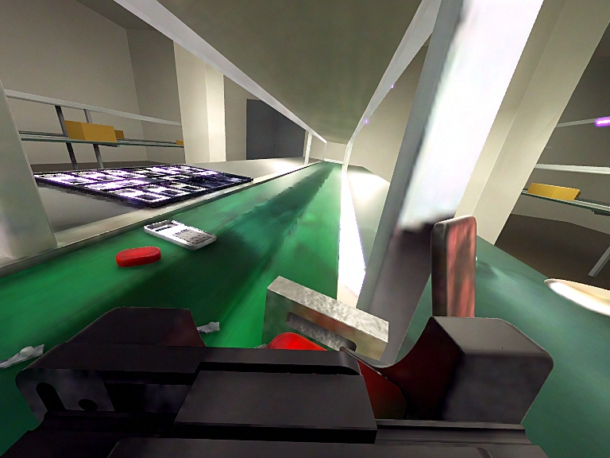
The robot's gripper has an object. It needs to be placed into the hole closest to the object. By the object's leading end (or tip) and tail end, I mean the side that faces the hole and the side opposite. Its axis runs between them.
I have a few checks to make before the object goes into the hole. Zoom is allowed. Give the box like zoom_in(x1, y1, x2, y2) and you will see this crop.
zoom_in(260, 280, 380, 400)
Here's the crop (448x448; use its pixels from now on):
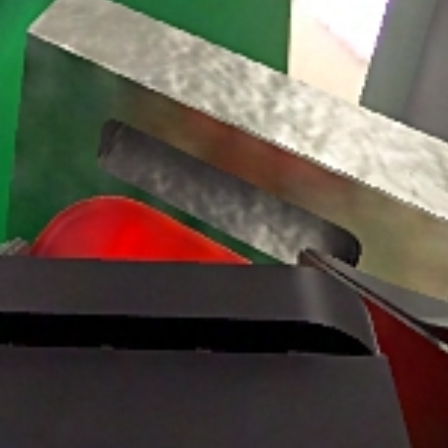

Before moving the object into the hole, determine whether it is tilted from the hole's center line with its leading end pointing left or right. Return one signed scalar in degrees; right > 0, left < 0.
0

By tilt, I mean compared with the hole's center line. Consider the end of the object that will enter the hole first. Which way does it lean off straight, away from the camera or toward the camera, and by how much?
Toward the camera, 12°

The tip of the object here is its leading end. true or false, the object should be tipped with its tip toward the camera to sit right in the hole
false

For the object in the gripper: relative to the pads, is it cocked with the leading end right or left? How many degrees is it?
Unclear from this view: probably between 12° left and 37° right. A closer look or another angle would help.

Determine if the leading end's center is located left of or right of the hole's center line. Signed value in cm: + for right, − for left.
0.01
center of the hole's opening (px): [220, 199]
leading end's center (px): [200, 246]
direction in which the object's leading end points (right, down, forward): [0.45, -0.47, 0.76]
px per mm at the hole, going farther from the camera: 3.3

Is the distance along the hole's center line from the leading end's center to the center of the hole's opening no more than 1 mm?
no
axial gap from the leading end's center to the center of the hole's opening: 1.25 cm
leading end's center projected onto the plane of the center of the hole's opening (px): [221, 199]
